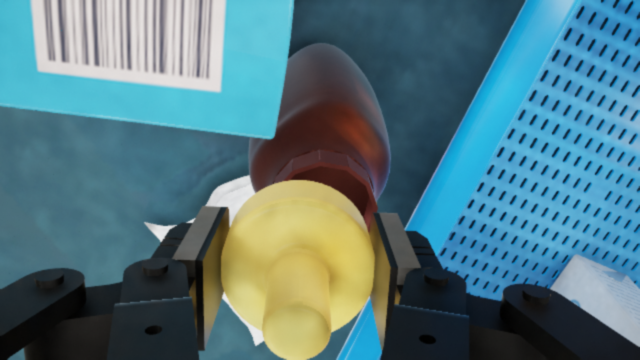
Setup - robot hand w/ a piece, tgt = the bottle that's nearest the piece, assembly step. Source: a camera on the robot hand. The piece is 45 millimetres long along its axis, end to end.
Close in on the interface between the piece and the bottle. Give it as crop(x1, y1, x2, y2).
crop(90, 40, 410, 360)
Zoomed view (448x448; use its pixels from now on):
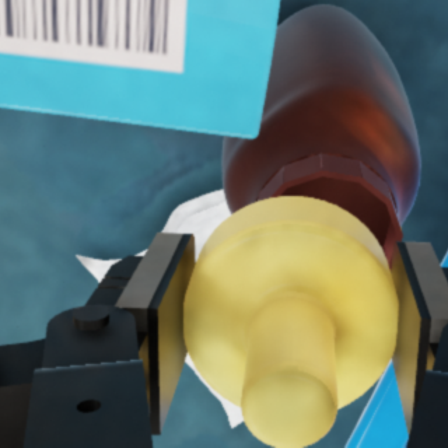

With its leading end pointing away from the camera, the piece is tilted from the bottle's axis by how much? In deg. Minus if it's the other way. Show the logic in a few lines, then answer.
Leading end at [292, 290]
30 mm back along its center line: [290, 363]
If it were straight, that would be at [292, 381]
The difference has a component of 17.8 px closer to the camera
At about 4.9 px/mm, that's 17.8 / 4.9 = 3.6 mm
Its back end leans asin(3.6 / 30) = 7° that way, so its leading end points farther from the camera
Answer: 7

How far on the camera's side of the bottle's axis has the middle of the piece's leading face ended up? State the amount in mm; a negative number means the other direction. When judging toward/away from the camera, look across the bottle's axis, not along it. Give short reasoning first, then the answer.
Leading end at [292, 290], bottle at [327, 240]
Gap along the axis ≈ 21.8 mm
Pushed straight on, it lands at [292, 241]
Its miss has a component of 1.0 px closer to the camera
Scale that way ≈ 3.89 px/mm
Offset = 1.0 / 3.89 = 0.3 mm
Answer: 0.3

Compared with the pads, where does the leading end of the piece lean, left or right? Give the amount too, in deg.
left, 1 deg

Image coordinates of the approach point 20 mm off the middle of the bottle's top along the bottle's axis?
[331, 285]

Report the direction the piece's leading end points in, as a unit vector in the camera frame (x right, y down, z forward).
[-0.03, -0.29, 0.96]
